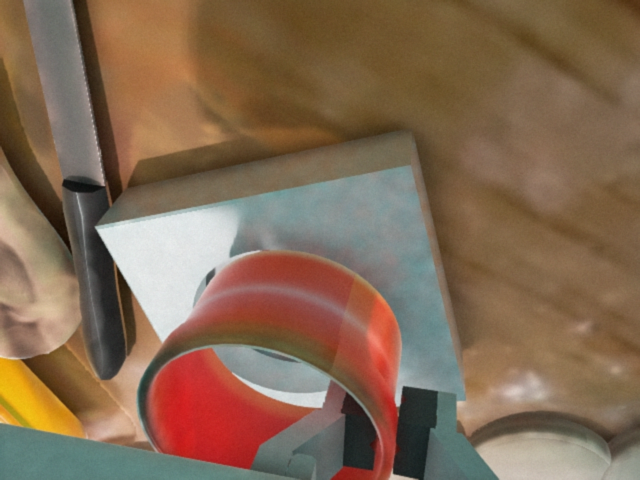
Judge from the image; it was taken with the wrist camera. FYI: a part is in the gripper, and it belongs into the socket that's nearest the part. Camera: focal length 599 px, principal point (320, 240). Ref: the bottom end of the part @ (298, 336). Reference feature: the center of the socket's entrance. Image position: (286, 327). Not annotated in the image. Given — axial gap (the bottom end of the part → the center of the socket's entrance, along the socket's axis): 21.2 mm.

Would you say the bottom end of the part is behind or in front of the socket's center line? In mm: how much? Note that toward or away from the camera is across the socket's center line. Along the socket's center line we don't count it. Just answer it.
in front, 18.2 mm

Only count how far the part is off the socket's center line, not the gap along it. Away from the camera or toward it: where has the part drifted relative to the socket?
Toward it

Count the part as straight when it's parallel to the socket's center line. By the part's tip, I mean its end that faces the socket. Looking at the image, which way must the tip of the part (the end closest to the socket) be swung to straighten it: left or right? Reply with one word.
left

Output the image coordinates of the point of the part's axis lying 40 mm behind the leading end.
(261, 437)

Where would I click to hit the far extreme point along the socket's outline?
(270, 389)

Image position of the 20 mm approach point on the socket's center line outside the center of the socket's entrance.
(275, 368)

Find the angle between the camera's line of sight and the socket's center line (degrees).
44°

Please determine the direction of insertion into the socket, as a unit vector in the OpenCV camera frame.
[0.14, -0.56, 0.81]

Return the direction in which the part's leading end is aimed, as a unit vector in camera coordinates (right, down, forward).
[0.21, -0.53, 0.82]

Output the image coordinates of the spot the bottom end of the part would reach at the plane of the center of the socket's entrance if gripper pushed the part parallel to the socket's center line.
(308, 294)
